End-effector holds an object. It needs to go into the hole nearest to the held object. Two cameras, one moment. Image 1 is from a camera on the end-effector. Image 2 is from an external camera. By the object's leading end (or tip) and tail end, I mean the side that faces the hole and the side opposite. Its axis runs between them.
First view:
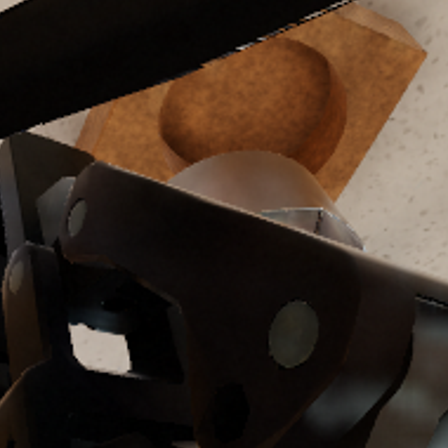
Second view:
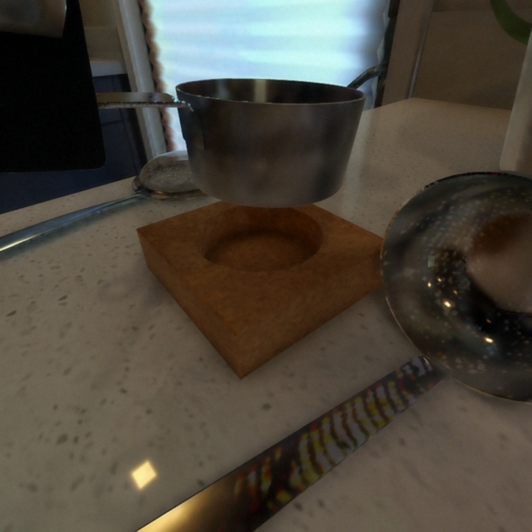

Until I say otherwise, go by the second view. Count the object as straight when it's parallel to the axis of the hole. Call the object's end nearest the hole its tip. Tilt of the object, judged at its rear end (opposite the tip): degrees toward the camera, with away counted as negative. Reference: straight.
-2.1°
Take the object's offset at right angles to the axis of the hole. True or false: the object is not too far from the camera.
True
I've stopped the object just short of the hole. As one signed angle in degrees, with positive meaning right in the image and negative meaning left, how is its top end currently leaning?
2.8°
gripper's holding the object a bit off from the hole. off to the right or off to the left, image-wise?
to the right
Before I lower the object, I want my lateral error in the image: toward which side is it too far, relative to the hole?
The right.
